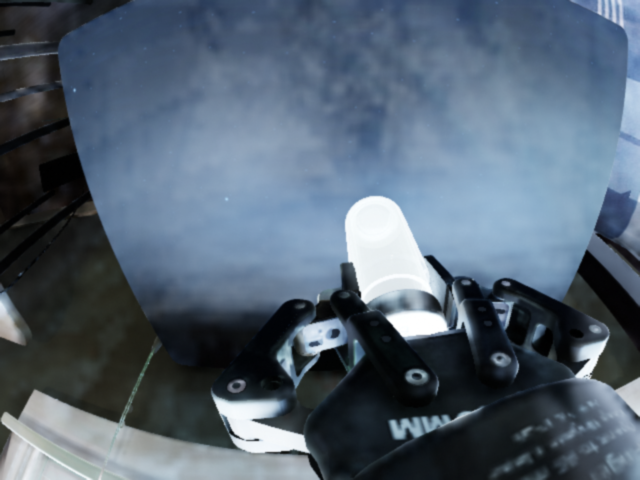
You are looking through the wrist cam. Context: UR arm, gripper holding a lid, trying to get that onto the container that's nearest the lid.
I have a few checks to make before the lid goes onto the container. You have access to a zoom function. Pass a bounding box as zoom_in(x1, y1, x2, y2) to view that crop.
zoom_in(310, 240, 440, 370)
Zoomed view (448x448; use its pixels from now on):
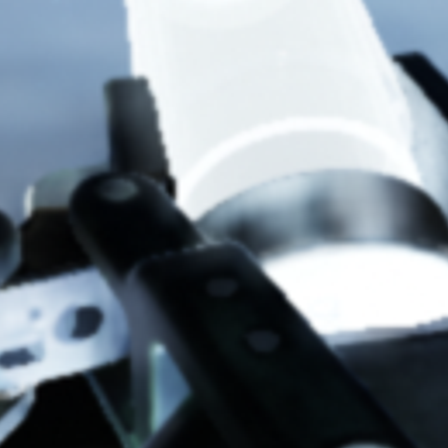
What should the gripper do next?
Tilt the lid's tail end 6.0 degrees nearer to the camera, pivoting on its leading end. Shift the lid 0.65 cm nearer to the camera. Then push it straight on.
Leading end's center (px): (304, 270)
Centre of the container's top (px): (294, 220)
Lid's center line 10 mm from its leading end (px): (317, 325)
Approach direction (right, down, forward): [0.03, -0.52, 0.85]
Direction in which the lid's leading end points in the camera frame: [-0.01, -0.60, 0.80]
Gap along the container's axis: 0.42 cm
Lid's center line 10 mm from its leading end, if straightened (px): (316, 321)
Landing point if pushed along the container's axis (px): (300, 250)
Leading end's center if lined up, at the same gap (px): (299, 240)
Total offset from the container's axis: 0.65 cm
